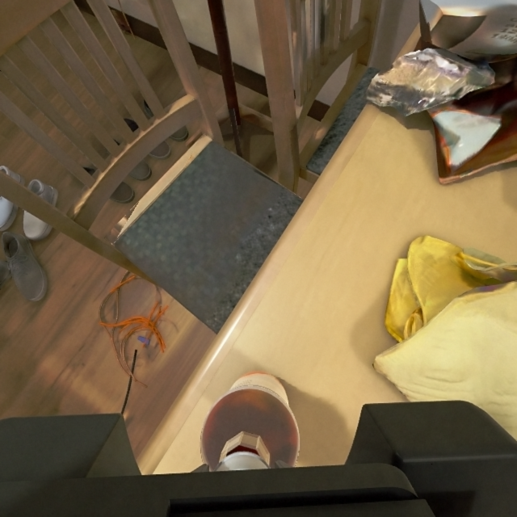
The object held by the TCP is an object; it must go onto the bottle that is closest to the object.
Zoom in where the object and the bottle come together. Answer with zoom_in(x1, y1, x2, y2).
zoom_in(190, 387, 320, 517)
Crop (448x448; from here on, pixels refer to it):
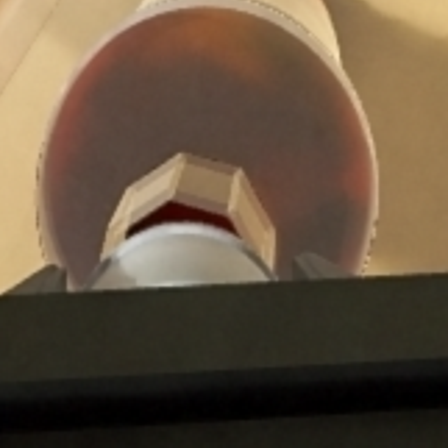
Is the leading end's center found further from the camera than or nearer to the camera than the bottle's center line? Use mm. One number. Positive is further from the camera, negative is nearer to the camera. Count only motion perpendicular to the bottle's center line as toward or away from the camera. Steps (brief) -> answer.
Leading end at (180, 357), bottle at (180, 291)
Gap along the axis ≈ 3.6 mm
Pushed straight on, it lands at (183, 345)
Its miss has a component of 51.0 px further from the camera
Scale that way ≈ 8.32 px/mm
Offset = 51.0 / 8.32 = 6.1 mm
Answer: 6.1
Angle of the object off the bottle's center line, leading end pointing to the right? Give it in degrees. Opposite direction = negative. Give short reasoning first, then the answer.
Leading end at (180, 357)
10 mm back along its center line: (180, 389)
If it were straight, that would be at (173, 392)
The difference has a component of 7.1 px to the right
At about 8.05 px/mm, that's 7.1 / 8.05 = 0.9 mm
Its back end leans asin(0.9 / 10) = 5° that way, so its leading end points to the left
Answer: -5
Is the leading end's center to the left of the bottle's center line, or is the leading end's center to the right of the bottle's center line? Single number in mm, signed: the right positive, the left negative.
2.1
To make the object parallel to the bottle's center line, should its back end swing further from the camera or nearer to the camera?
Further
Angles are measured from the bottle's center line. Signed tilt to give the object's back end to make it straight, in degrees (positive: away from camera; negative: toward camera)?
+3°
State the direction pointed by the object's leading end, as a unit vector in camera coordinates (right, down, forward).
[-0.05, 0.32, 0.95]
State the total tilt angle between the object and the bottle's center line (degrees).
6°
